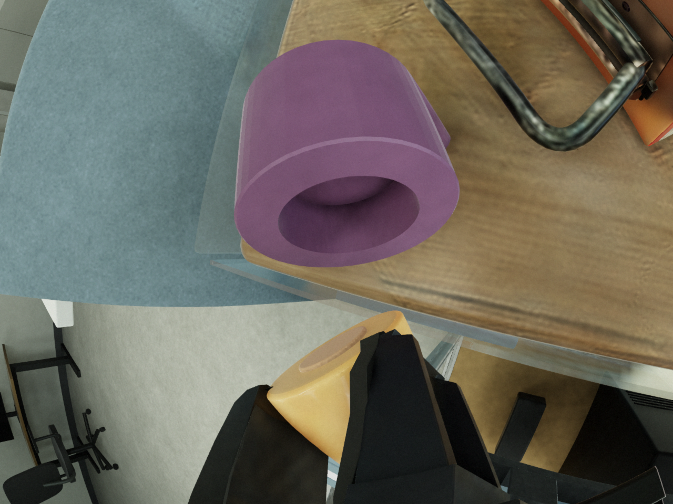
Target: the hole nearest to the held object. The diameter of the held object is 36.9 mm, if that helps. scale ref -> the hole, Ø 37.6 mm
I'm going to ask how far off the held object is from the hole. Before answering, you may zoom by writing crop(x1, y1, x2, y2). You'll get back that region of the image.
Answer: crop(160, 90, 490, 420)
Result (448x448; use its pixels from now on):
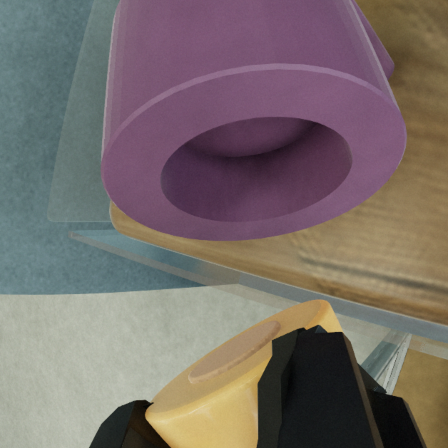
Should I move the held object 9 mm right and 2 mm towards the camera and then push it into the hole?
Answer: No. Tilt the held object's rear end 25 degrees left and 22 degrees towards the camera, pivoting on its leading end. Then make that move, and slide it straight in.
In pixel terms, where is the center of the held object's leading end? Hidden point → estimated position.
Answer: [229, 349]
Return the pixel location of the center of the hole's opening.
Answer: [257, 178]
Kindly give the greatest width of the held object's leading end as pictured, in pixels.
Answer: 212
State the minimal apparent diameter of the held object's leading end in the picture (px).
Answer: 36
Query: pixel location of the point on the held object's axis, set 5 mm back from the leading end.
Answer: [245, 372]
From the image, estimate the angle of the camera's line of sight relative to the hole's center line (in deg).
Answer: 59
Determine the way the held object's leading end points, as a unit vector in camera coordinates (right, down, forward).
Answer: [-0.53, -0.85, 0.06]
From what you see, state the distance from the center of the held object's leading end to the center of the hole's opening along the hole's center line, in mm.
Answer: 32
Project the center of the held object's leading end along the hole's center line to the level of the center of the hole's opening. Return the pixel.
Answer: [212, 188]
